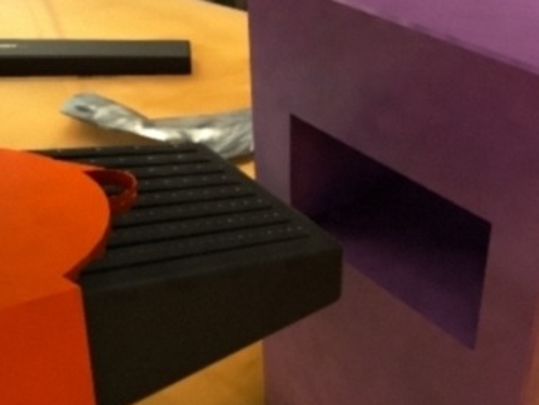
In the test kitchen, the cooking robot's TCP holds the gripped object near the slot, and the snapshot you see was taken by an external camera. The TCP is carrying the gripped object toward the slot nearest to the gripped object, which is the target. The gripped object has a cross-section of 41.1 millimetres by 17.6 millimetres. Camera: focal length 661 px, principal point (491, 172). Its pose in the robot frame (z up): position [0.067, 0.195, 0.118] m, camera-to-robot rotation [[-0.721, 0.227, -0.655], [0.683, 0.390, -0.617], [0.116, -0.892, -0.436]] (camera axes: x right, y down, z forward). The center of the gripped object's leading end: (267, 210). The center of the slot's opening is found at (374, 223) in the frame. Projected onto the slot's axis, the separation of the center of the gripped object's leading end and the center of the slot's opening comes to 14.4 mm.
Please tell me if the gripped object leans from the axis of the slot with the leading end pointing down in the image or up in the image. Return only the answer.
down
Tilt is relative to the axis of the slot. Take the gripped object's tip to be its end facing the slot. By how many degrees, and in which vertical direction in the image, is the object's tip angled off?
4.5° down
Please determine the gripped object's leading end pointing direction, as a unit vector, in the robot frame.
[-1.00, -0.03, -0.05]
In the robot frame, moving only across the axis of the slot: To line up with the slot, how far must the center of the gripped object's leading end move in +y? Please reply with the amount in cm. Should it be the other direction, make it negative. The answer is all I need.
+0.63
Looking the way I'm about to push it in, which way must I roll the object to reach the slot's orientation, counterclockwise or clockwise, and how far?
Clockwise, 2.0°.
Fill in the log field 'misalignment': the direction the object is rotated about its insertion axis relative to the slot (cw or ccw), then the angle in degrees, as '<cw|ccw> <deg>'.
ccw 2.0
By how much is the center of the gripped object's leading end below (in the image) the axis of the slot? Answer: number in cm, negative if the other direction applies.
-0.73
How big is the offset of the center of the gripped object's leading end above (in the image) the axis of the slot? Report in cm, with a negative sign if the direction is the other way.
+0.73
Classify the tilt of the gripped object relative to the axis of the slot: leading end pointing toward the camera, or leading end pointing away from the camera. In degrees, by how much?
1.2° toward
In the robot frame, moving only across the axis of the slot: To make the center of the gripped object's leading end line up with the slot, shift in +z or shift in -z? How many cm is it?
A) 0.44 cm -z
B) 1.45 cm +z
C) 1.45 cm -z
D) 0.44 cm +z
A
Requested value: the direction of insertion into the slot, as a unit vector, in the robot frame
[-1.00, -0.10, 0.00]
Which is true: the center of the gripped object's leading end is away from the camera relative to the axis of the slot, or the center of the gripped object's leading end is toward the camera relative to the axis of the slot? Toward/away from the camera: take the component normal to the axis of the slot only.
away
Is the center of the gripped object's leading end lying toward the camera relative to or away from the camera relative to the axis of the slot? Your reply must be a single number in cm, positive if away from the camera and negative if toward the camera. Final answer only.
+0.25
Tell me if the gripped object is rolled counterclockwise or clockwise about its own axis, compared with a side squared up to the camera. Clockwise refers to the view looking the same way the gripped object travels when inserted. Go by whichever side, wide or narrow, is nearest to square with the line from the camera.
clockwise
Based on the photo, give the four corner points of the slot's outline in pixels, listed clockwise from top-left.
(288, 112), (492, 223), (474, 352), (290, 223)
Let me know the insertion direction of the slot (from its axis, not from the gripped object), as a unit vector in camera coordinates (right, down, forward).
[0.65, -0.26, 0.71]
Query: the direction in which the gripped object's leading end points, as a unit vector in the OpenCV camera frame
[0.69, -0.19, 0.70]
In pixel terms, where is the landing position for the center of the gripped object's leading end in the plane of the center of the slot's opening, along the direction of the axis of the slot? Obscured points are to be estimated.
(349, 182)
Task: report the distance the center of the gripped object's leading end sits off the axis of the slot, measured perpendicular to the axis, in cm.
0.77
